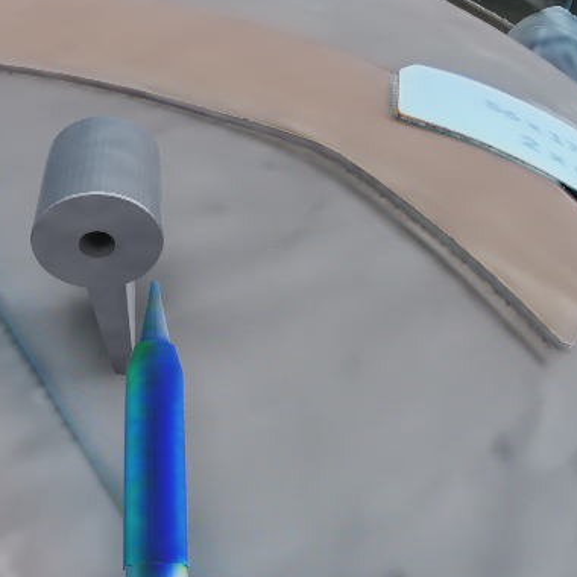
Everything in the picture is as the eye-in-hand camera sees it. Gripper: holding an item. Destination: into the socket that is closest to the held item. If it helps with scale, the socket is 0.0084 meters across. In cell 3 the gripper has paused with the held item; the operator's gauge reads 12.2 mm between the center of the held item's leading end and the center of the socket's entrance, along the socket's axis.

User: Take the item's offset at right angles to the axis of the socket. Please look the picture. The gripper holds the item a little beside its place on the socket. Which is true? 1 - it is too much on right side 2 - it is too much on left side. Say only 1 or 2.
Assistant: 1
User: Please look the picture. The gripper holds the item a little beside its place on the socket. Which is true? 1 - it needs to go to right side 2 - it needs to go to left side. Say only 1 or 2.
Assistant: 2
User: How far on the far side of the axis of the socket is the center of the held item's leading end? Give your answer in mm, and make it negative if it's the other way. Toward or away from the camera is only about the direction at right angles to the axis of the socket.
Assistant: 0.2
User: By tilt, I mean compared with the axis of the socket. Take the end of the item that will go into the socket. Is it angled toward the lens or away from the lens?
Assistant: Toward the lens
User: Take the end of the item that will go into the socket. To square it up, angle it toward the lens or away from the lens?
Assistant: Away from the lens
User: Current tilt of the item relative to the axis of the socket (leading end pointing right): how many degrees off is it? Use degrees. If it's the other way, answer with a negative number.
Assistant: 1
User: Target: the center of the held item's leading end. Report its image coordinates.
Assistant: (154, 282)
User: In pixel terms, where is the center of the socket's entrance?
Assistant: (96, 244)
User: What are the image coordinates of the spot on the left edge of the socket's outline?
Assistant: (78, 245)
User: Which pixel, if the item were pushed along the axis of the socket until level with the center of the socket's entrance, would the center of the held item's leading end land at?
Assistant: (153, 246)
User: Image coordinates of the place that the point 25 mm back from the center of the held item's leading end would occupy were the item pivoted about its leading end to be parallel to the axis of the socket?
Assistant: (156, 374)
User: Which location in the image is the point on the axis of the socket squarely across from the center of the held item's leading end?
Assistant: (94, 281)
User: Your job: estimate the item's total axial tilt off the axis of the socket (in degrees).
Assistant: 4°
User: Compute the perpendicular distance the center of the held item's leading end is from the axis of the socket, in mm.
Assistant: 13.0 mm
